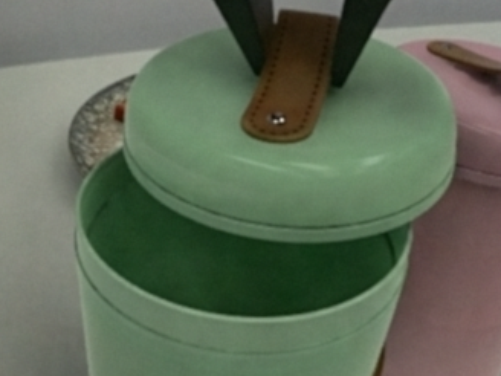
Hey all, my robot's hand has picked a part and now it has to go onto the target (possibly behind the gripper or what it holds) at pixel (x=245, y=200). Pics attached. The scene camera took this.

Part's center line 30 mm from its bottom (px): (295, 54)
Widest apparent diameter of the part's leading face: 329 px
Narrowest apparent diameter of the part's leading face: 176 px
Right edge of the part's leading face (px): (450, 147)
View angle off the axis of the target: 55.7 degrees
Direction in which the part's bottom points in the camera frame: [0.06, 0.84, 0.54]
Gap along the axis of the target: 7.0 mm
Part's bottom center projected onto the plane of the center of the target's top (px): (287, 153)
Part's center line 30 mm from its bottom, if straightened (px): (298, 52)
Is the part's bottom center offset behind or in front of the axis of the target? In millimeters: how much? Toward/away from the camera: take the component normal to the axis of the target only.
Behind, 31.1 mm
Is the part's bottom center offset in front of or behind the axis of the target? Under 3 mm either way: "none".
Behind
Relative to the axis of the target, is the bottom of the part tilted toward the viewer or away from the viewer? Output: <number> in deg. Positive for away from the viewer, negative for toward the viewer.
+2.4
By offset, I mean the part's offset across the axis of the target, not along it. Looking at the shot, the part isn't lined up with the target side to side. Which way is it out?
Right
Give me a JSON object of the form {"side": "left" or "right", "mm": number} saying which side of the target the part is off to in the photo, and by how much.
{"side": "right", "mm": 12.1}
